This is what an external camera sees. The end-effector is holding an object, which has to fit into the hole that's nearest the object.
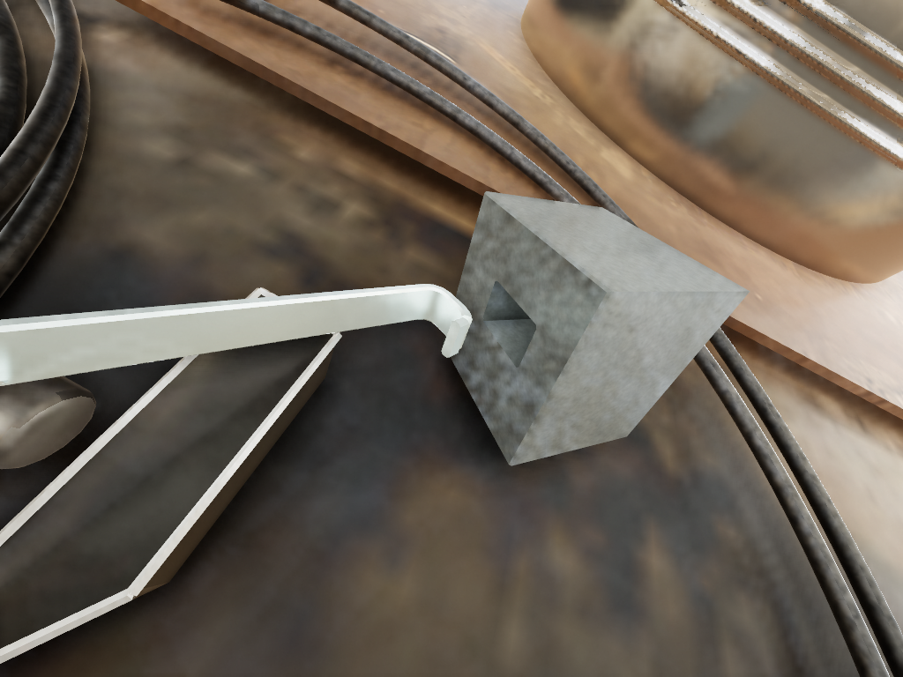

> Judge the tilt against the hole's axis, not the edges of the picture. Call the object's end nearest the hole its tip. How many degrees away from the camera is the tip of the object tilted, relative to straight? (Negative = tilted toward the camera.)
14°
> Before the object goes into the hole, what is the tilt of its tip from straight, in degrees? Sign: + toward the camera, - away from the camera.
-14°
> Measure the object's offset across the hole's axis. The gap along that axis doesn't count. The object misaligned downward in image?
No
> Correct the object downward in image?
Yes
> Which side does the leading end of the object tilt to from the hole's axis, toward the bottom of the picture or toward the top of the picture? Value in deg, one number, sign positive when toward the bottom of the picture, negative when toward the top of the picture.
-6
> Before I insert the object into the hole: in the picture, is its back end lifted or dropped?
Dropped
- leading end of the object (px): [454, 316]
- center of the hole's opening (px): [506, 322]
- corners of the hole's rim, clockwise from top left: [495, 279], [537, 326], [517, 369], [481, 319]
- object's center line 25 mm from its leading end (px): [343, 334]
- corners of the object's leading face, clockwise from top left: [443, 284], [478, 316], [465, 348], [433, 316]
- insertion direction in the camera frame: [0.90, -0.06, 0.43]
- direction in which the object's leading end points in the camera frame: [0.76, -0.16, 0.62]
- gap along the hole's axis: 0.013 m
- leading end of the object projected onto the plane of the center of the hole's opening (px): [506, 314]
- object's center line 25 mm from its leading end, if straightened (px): [332, 320]
